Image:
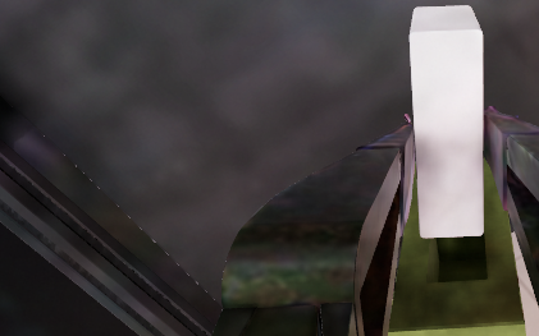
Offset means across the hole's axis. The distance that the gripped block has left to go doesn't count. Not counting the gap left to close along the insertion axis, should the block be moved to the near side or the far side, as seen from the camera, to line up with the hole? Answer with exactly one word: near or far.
far
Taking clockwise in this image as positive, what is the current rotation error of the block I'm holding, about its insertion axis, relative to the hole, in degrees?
-3.7°
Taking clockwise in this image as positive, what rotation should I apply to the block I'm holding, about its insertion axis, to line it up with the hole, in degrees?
+3.7°
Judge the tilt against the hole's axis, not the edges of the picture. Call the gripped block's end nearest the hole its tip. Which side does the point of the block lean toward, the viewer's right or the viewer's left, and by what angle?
The viewer's left, 5.0°
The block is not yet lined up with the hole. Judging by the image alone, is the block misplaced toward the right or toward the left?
Toward the left
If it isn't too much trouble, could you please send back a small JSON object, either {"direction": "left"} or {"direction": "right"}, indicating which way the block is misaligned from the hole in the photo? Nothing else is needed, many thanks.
{"direction": "left"}
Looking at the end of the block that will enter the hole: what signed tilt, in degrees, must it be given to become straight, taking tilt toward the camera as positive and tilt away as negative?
-1.6°
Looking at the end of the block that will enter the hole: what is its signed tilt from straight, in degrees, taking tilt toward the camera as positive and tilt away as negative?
1.6°
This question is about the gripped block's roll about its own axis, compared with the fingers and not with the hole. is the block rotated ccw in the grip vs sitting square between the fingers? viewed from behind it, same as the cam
no
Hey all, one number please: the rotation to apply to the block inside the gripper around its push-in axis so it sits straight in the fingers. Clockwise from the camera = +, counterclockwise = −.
-1.7°
